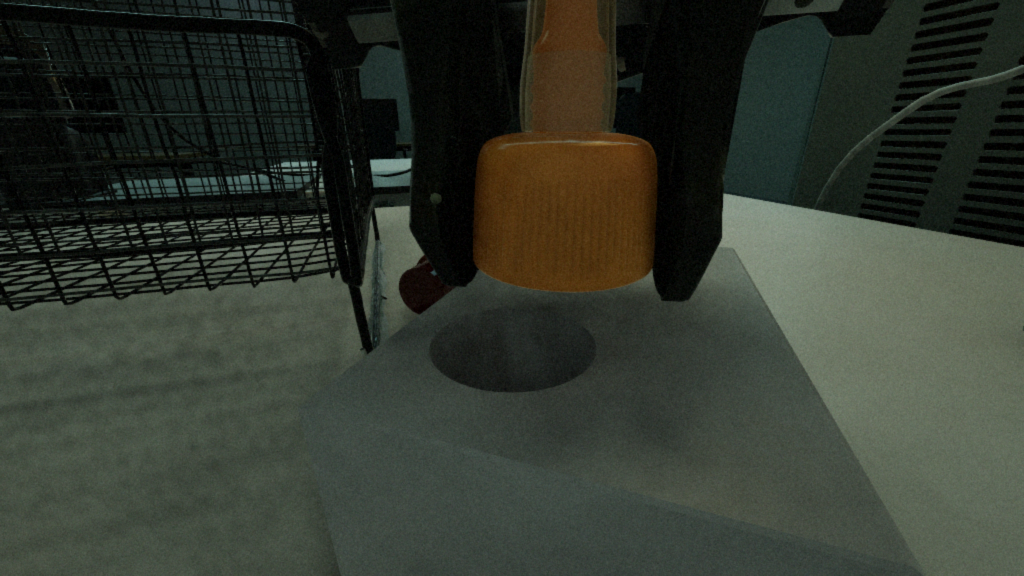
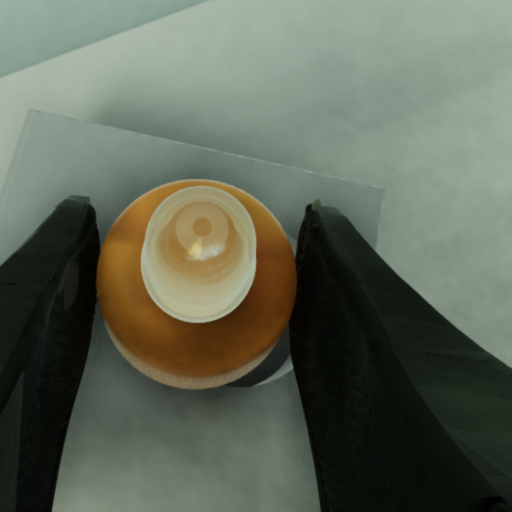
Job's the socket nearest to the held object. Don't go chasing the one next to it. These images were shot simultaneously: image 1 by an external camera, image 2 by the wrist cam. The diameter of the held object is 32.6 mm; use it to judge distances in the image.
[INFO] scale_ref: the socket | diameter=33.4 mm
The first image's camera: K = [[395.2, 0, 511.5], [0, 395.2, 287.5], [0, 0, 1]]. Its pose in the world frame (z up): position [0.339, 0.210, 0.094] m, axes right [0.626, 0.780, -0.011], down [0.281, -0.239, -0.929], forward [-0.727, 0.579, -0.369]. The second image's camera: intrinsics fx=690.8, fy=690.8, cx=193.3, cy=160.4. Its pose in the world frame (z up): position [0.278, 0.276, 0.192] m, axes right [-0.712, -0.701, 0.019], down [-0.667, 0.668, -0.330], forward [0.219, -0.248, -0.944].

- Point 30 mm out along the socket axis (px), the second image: (254,271)
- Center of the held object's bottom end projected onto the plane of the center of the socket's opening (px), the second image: (193,304)
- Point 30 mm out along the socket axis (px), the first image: (511,191)
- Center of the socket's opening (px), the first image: (512,342)
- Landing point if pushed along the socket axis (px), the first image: (557,341)
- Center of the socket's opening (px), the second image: (238,298)
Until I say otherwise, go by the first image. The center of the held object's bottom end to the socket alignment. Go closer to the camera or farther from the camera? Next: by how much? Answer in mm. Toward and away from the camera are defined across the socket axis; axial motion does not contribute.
0.6 mm closer
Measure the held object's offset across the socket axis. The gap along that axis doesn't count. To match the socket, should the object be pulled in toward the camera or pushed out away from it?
Pulled in
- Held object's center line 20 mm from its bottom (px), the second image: (196,266)
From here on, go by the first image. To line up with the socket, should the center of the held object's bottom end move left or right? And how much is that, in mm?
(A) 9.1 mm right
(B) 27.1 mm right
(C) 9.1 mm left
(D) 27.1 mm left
C
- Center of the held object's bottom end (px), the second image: (195,290)
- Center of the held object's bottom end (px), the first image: (560,258)
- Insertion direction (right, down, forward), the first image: [0.01, 0.93, 0.37]
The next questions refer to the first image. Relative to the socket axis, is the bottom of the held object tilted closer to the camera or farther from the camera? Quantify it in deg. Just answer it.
1° farther
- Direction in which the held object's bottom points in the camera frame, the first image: [0.00, 0.92, 0.39]
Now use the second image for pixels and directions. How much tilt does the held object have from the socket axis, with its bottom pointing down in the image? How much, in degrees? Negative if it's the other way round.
1
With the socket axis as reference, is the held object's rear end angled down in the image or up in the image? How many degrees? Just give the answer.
1° up
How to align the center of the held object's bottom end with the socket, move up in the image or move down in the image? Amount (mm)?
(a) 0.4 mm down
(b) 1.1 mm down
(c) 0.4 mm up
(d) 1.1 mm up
d
